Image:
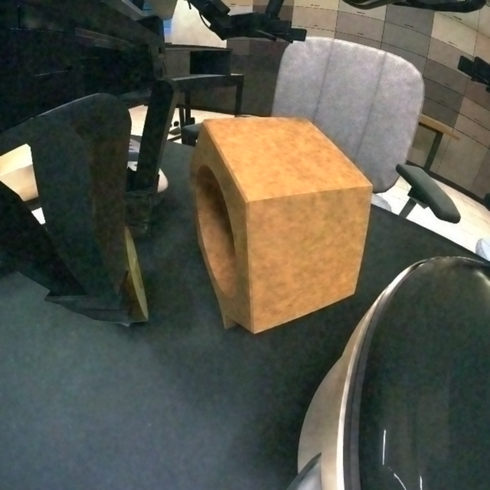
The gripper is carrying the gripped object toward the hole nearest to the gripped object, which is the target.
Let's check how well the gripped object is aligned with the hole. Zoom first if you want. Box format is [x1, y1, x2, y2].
[50, 80, 350, 380]
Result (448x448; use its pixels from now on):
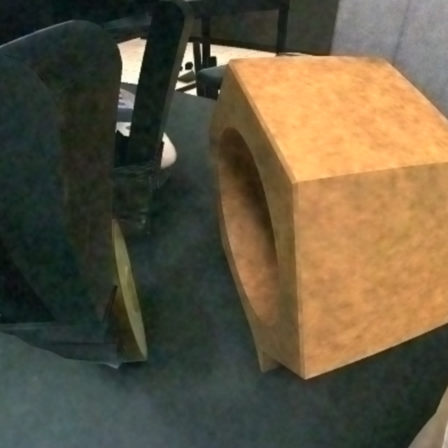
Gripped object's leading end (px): (133, 287)
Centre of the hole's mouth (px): (242, 226)
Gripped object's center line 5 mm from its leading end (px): (118, 291)
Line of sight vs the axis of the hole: 78°
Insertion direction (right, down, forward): [0.92, -0.21, 0.33]
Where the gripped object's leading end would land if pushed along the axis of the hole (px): (231, 265)
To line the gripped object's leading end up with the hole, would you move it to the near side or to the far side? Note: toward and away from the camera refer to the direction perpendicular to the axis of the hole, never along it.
Near side
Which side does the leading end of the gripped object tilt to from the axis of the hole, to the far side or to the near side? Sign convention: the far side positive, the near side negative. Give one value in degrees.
1
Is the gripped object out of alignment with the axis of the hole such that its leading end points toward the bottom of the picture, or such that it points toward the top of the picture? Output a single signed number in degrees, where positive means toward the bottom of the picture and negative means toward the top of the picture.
0
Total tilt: 1°
